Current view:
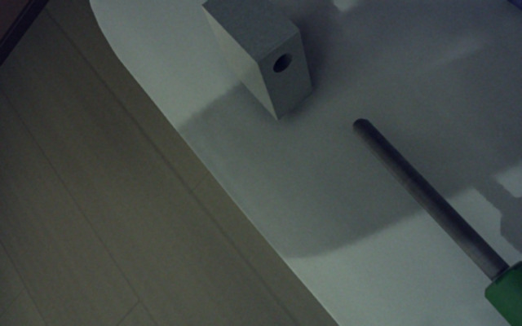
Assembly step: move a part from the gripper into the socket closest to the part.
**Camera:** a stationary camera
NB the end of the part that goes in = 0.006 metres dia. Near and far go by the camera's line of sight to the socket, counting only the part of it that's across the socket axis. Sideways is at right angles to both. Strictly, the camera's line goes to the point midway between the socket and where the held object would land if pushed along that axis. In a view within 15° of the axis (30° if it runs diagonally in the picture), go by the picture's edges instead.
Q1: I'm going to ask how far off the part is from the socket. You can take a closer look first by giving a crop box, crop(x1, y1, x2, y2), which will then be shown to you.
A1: crop(270, 0, 480, 210)
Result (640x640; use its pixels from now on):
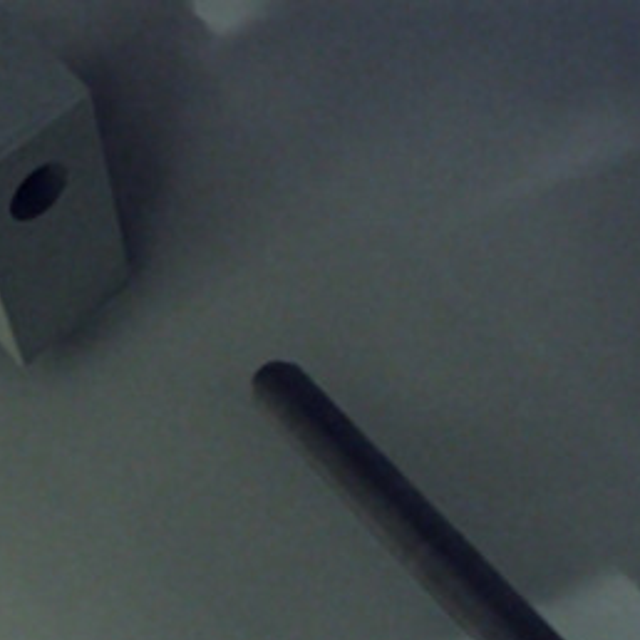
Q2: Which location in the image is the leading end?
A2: [263, 372]
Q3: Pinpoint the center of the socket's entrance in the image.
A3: [39, 191]
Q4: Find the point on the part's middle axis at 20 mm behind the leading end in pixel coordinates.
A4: [394, 509]
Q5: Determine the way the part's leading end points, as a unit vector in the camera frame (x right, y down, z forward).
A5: [-0.55, -0.70, 0.47]
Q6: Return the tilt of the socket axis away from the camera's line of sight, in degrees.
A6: 59°
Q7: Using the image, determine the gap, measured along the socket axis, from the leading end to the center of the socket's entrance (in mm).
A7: 34.3 mm
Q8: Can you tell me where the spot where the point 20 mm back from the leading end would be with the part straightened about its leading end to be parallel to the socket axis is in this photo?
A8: [400, 508]
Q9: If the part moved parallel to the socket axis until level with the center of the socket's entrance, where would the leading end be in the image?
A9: [59, 169]
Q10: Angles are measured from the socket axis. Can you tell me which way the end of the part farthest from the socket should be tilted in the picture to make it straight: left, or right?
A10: Right
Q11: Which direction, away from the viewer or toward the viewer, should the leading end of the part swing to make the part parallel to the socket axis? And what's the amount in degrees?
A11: toward, 3°
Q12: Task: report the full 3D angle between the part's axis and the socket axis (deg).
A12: 3°
